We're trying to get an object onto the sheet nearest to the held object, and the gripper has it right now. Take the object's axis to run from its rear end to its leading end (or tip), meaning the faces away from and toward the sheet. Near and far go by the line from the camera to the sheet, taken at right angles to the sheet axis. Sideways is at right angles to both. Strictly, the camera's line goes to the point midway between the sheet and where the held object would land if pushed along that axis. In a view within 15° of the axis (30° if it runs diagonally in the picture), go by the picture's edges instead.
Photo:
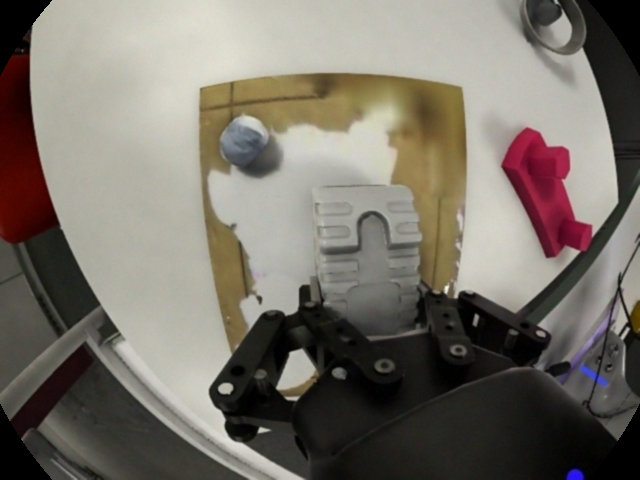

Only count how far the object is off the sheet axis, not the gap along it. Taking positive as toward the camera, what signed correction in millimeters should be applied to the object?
+10.5 mm
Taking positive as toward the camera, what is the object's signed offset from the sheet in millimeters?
-10.5 mm
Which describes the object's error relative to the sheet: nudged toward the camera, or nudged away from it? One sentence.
It's nudged away from the camera.
